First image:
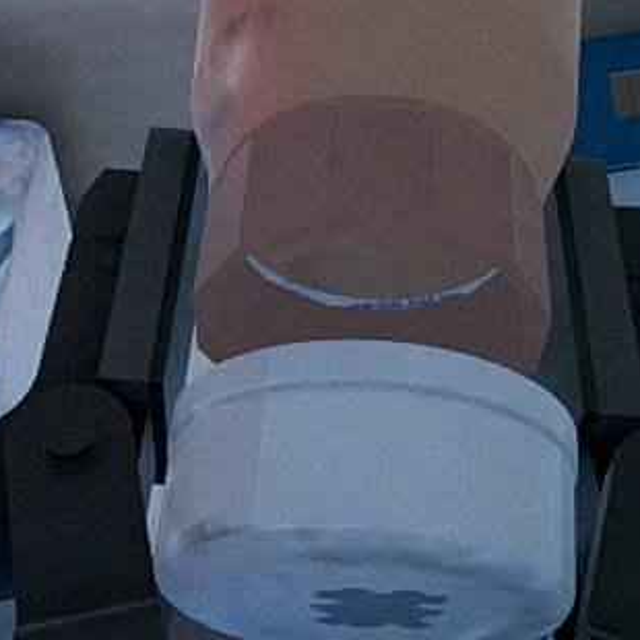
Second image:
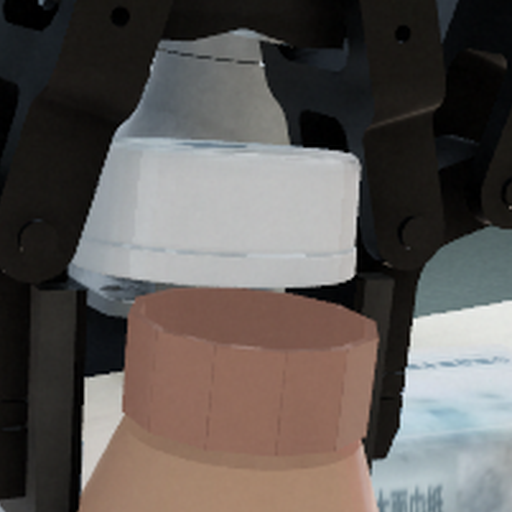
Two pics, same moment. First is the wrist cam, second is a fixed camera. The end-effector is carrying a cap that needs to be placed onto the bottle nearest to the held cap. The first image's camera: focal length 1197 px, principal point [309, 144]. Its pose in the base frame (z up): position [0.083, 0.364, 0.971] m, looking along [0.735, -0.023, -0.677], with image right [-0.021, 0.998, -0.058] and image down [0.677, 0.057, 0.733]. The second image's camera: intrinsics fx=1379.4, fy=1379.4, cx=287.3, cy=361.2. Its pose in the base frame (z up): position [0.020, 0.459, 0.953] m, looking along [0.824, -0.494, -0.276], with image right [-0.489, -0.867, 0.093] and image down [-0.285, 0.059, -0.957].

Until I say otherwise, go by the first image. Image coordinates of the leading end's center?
[372, 434]
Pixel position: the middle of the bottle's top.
[368, 336]
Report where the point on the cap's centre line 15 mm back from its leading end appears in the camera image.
[365, 583]
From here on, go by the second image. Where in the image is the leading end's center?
[213, 267]
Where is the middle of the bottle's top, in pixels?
[254, 315]
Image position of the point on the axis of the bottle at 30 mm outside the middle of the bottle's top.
[274, 97]
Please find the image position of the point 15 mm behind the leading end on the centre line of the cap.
[218, 162]
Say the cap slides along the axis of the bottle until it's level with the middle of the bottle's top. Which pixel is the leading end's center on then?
[211, 295]
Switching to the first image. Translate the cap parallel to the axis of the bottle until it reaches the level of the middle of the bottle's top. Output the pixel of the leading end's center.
[373, 397]
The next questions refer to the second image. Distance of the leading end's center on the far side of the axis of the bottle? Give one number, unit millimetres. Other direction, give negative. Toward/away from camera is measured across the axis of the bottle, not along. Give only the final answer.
9
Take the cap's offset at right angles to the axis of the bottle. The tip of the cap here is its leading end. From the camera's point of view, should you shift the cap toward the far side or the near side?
The near side
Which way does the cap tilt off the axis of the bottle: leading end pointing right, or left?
right
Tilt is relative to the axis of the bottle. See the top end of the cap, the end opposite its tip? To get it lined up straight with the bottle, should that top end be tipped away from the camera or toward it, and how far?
Toward the camera, 5 degrees.
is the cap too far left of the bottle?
yes
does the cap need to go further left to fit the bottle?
no
